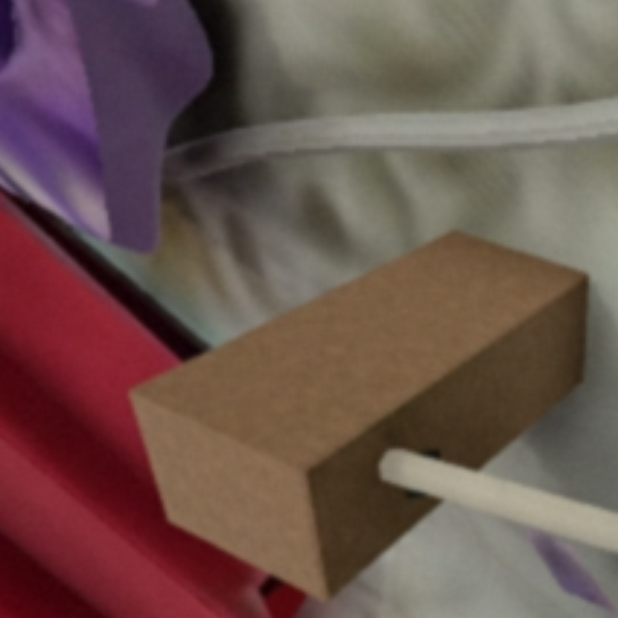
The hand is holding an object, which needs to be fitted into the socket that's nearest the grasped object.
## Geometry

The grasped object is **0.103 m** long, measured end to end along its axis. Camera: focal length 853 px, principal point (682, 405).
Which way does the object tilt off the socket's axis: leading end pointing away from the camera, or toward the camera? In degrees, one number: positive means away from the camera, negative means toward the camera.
-2
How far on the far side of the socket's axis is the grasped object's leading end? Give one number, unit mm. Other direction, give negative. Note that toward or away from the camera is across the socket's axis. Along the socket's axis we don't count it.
-9.2
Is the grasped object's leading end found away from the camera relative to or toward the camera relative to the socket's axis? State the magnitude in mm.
9.2 mm toward
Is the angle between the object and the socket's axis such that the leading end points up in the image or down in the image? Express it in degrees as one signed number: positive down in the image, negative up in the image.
+6
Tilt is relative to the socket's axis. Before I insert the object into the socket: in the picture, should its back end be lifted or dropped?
Dropped
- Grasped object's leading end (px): (387, 463)
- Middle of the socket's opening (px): (423, 473)
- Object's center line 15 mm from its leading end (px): (499, 497)
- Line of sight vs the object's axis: 58°
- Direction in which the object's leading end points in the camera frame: [-0.94, -0.24, 0.25]
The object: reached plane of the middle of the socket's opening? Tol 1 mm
Yes
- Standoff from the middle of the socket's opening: 0.6 mm
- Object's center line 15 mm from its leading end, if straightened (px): (492, 509)
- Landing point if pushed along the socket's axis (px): (383, 461)
